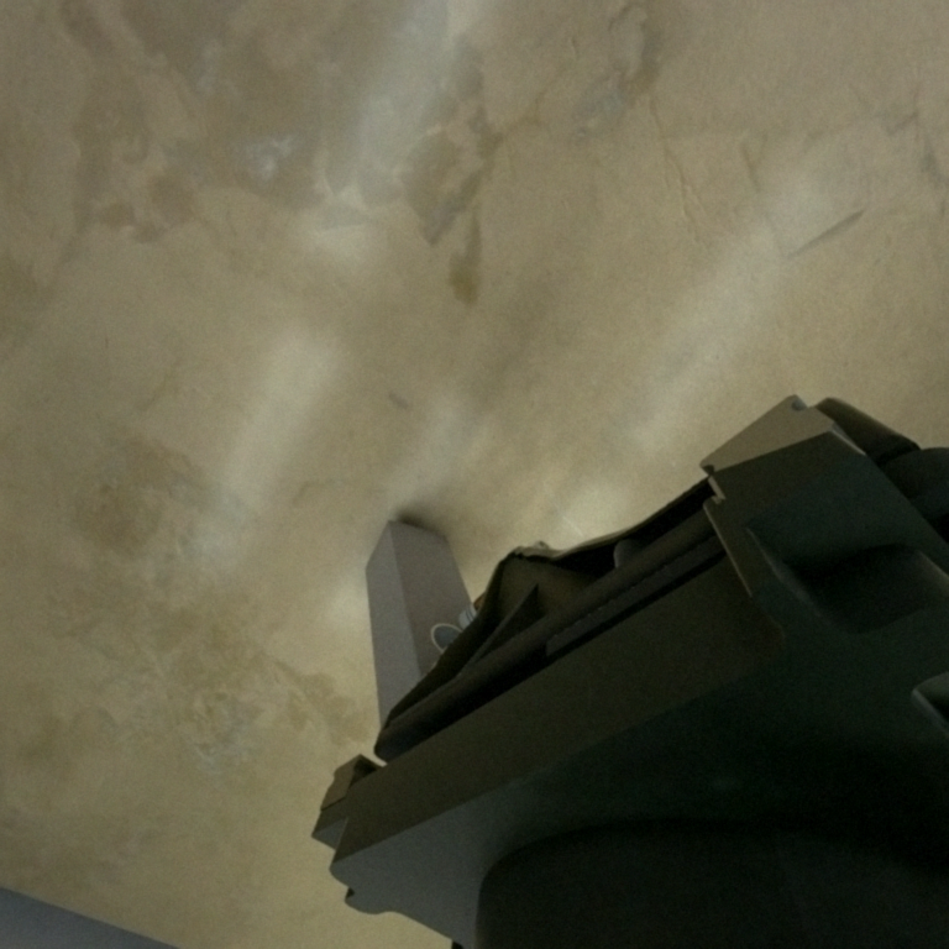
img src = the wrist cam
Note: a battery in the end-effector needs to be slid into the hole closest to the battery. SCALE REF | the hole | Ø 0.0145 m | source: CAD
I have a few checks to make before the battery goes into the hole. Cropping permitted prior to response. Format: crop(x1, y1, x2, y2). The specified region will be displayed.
crop(390, 560, 520, 690)
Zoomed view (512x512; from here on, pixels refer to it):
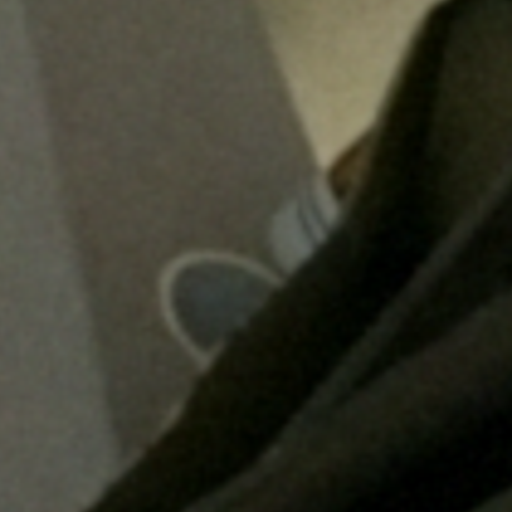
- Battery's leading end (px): (309, 262)
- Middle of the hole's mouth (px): (241, 318)
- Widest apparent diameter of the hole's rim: 162 px
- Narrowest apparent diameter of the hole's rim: 99 px
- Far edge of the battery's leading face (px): (322, 237)
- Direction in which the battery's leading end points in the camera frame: [-0.65, 0.71, 0.27]
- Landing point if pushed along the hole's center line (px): (286, 300)

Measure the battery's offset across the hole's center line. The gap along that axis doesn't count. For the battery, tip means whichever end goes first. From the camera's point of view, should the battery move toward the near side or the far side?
Toward the near side.

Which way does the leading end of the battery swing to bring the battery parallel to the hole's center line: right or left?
Right

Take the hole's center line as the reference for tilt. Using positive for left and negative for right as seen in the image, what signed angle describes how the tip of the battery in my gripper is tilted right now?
14°
